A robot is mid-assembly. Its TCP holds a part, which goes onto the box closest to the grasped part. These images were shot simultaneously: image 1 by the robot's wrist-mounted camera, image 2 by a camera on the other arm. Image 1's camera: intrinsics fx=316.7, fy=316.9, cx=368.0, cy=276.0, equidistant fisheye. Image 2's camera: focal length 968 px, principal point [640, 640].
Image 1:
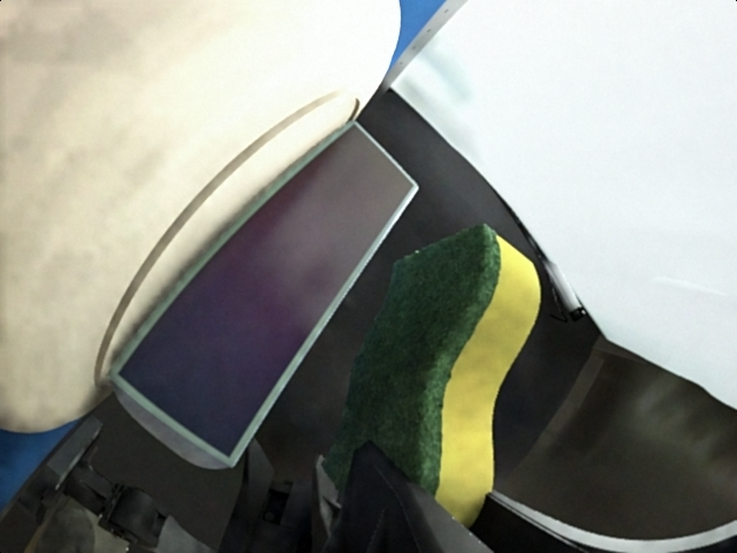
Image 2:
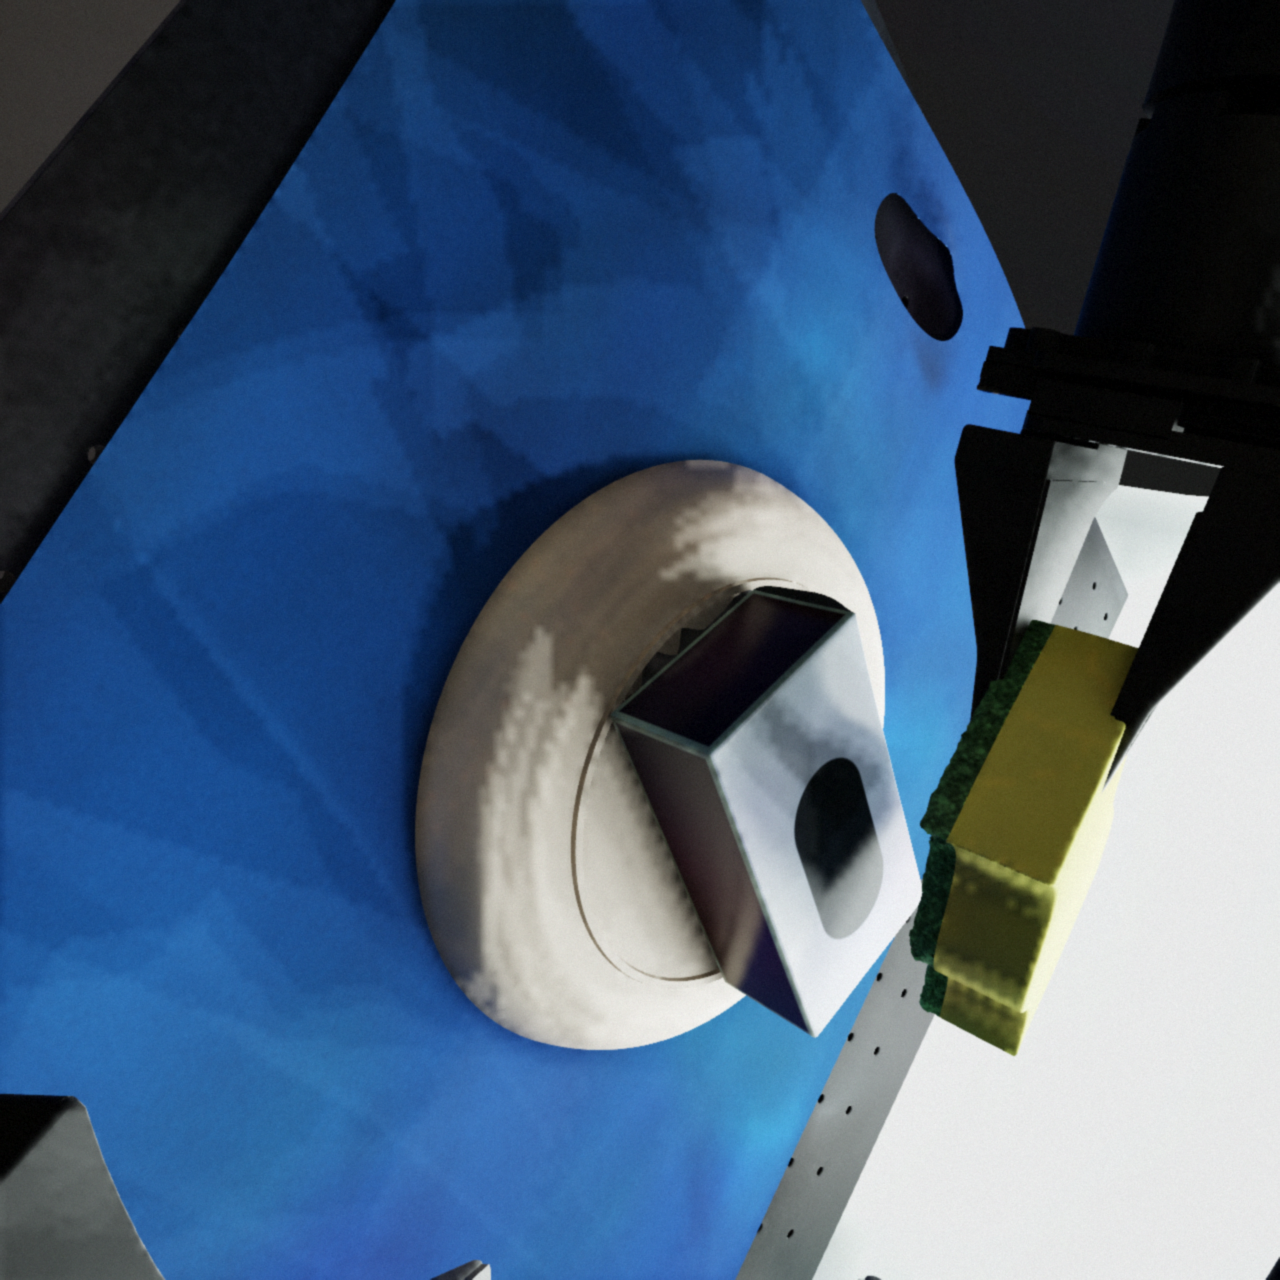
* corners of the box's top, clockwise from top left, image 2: [709, 755], [859, 610], [927, 898], [815, 1041]

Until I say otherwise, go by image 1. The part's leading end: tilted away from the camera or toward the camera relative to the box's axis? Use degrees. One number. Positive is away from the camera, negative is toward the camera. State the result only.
2

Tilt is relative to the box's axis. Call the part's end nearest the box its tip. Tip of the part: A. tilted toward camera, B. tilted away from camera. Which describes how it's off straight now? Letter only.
B
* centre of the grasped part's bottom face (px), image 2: [965, 821]
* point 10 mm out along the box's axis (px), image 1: [328, 327]
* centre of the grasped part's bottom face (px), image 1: [388, 365]
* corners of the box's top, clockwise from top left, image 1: [345, 238], [420, 186], [234, 472], [210, 425]
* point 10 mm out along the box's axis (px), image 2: [865, 851]
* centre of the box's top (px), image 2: [835, 838]

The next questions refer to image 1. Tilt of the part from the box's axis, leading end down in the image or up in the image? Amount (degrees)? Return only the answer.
down, 15 degrees

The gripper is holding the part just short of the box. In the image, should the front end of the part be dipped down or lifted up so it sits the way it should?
up
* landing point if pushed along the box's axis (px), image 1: [324, 312]

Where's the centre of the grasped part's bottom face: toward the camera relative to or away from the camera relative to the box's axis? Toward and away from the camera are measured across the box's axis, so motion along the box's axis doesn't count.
toward

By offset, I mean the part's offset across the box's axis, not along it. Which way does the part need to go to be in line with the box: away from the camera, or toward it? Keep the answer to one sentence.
It needs to go away from the camera.
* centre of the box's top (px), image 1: [308, 311]
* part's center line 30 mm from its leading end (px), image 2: [1081, 869]

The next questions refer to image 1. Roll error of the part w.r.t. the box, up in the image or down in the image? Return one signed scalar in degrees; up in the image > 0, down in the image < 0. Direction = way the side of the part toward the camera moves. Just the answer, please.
-7

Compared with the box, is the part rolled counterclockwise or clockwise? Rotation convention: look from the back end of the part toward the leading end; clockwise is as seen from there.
counterclockwise
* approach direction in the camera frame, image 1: [-0.70, -0.66, -0.28]
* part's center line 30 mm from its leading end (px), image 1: [451, 389]
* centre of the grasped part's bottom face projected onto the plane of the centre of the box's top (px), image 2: [870, 785]

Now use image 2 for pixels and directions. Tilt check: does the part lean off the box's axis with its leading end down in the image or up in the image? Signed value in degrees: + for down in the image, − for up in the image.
-1
